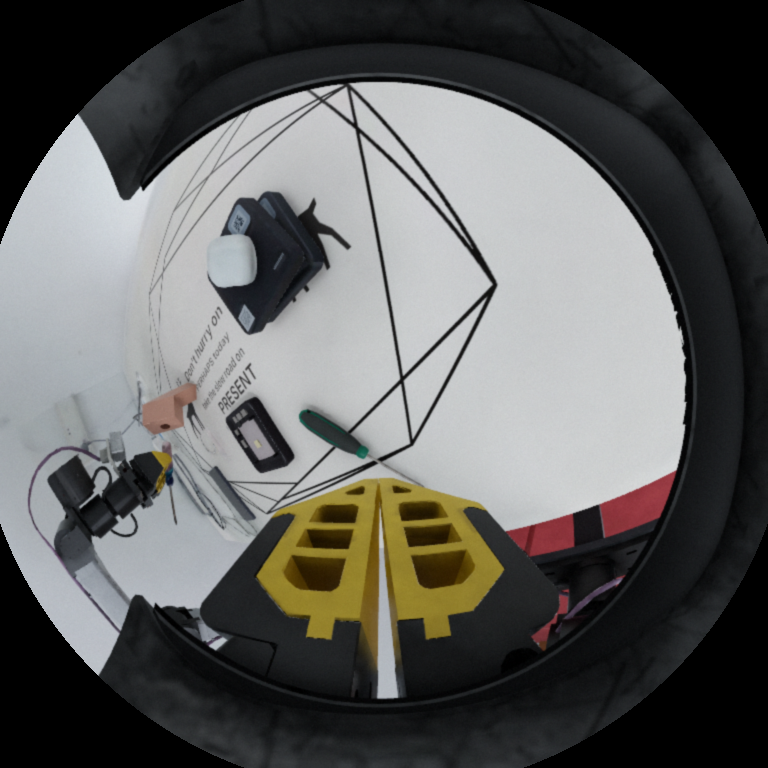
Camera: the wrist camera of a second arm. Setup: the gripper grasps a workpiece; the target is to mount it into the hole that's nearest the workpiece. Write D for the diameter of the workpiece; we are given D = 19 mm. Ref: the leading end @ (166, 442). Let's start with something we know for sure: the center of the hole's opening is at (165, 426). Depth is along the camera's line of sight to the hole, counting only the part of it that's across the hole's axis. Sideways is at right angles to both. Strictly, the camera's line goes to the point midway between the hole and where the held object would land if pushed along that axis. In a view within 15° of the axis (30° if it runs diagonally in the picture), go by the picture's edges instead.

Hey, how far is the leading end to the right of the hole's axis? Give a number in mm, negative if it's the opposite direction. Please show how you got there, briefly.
Leading end at (166, 442), hole at (165, 426)
Gap along the axis ≈ 30.5 mm
Pushed straight in, it lands at (165, 427)
Its miss has a component of 0.2 px to the left
Scale that way ≈ 0.48 px/mm
Offset = 0.2 / 0.48 = 0.4 mm
=> -0.4
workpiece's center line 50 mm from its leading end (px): (168, 467)
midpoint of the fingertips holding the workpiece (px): (170, 458)
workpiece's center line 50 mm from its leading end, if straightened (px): (169, 468)
